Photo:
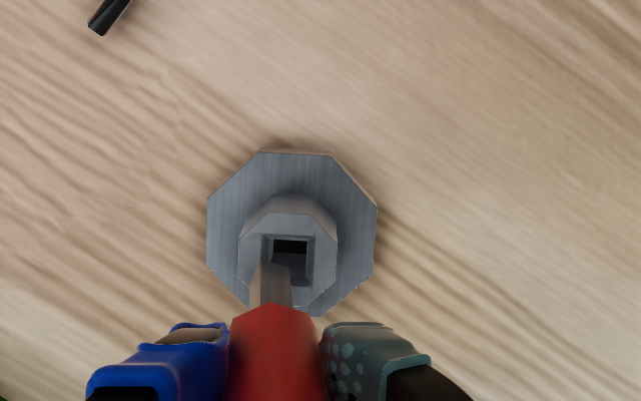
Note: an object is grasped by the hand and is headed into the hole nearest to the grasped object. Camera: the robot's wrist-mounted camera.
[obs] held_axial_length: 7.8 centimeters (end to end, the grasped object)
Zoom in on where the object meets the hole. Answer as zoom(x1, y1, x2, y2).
zoom(200, 230, 330, 360)
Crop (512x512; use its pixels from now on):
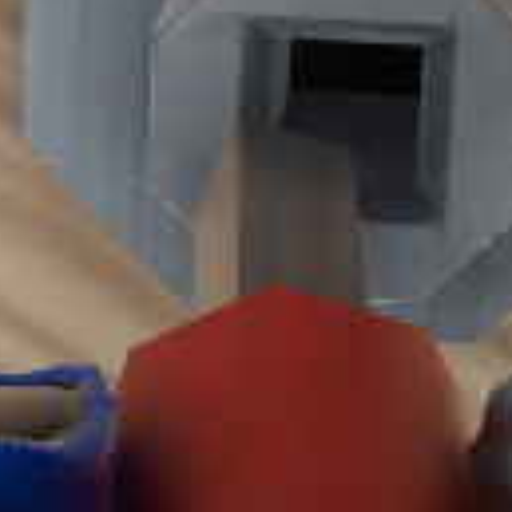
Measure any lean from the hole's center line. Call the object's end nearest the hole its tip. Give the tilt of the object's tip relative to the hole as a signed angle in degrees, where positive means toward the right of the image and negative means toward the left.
-6°
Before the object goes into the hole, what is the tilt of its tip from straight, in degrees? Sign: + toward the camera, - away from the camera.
+4°
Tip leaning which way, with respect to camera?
Toward the camera.
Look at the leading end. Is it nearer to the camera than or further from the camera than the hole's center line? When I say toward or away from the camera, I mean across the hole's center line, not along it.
further
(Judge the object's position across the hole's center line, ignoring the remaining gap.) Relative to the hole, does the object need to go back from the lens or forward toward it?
Forward toward the lens, 3.8 mm.
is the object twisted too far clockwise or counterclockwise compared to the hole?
clockwise
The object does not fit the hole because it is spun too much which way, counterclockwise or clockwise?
clockwise
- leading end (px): (273, 172)
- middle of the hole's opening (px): (344, 121)
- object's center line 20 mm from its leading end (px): (280, 325)
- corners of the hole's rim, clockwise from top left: (251, 23), (447, 34), (436, 217), (243, 206)
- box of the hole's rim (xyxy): [243, 23, 447, 217]
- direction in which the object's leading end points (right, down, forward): [-0.09, -0.33, 0.94]
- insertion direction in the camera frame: [0.00, -0.24, 0.97]
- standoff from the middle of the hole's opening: 1.0 mm
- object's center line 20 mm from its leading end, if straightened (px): (247, 294)
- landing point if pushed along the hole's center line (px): (274, 167)
